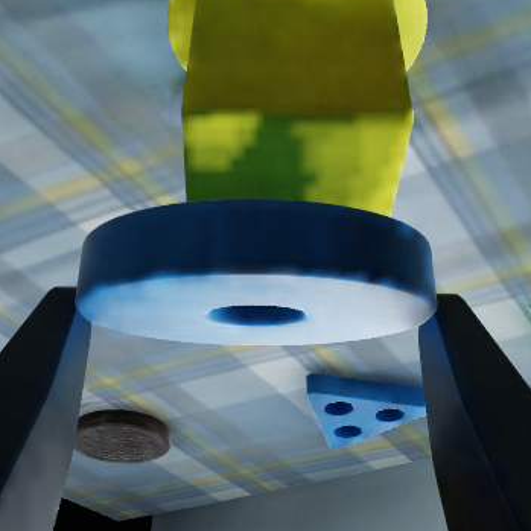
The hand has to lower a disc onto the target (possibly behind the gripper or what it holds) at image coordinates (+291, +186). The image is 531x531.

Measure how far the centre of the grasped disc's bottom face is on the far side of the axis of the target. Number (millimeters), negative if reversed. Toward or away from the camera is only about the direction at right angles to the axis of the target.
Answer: 0.0
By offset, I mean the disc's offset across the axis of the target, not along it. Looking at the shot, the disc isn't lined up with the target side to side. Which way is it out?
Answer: Left
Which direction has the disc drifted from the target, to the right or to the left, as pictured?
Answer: It has drifted to the left.
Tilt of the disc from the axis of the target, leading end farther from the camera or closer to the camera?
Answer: closer
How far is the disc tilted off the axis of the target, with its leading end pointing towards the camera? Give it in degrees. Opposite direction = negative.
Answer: +17
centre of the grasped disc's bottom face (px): (257, 252)
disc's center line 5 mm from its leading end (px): (256, 293)
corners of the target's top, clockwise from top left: (179, 110), (418, 119), (384, 250), (184, 243)
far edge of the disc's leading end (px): (259, 290)
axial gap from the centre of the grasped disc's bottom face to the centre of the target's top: 10.2 mm
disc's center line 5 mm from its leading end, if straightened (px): (256, 288)
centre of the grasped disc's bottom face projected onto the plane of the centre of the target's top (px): (258, 186)
